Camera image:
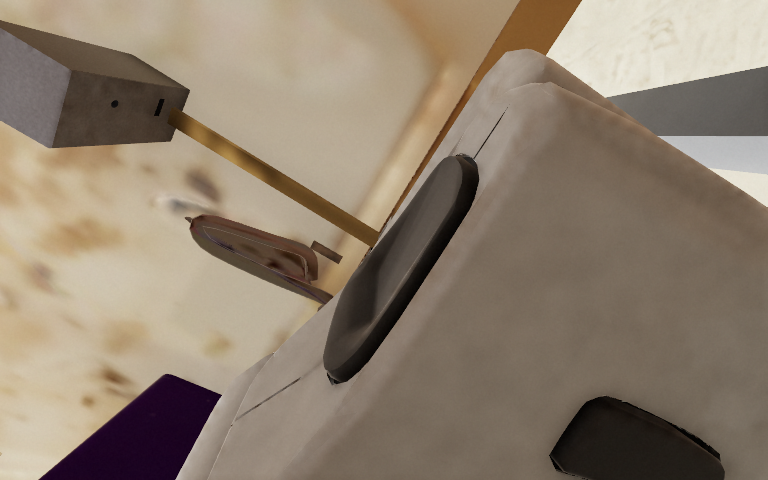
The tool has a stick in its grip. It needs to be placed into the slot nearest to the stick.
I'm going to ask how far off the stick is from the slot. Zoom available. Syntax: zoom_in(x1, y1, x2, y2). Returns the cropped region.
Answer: zoom_in(140, 60, 240, 160)
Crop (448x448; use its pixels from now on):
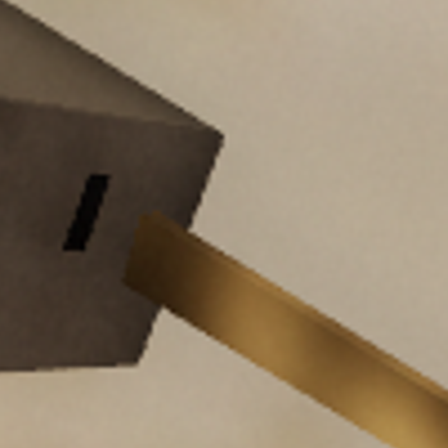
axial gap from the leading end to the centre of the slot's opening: 5.1 mm
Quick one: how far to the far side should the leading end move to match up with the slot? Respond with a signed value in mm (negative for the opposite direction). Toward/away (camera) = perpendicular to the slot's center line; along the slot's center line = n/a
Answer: -3.2
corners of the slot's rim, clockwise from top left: (89, 173), (111, 175), (84, 251), (62, 250)
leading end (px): (140, 247)
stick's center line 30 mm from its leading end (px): (364, 385)
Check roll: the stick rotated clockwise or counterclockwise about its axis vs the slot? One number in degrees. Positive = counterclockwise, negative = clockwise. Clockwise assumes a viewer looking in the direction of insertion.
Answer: 6.7
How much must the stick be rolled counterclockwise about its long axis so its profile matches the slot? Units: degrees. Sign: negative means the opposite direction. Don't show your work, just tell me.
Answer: -6.7
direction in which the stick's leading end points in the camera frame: [-0.85, -0.52, -0.08]
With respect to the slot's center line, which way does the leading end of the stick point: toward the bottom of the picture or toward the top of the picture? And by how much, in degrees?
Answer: up, 0.3 degrees
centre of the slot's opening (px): (87, 213)
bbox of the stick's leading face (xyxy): [121, 212, 158, 283]
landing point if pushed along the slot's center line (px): (100, 224)
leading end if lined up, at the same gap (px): (127, 237)
